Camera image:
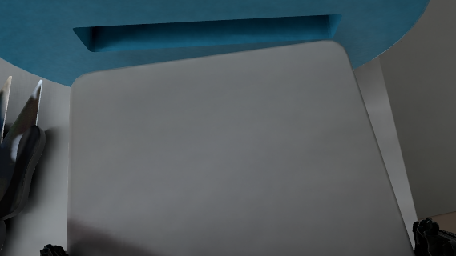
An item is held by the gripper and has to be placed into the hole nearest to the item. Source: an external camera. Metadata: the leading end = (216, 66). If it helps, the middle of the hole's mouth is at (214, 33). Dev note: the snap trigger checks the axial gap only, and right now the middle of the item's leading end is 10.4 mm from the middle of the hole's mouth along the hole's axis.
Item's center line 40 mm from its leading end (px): (239, 213)
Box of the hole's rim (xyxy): [70, 13, 343, 52]
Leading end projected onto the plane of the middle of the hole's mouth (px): (214, 32)
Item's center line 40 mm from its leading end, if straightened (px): (225, 218)

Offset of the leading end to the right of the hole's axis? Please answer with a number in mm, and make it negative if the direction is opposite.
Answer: -0.2

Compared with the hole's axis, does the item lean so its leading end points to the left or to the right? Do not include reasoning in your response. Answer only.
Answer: Left

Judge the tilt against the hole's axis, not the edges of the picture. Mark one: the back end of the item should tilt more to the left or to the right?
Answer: left

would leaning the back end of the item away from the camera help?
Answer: yes
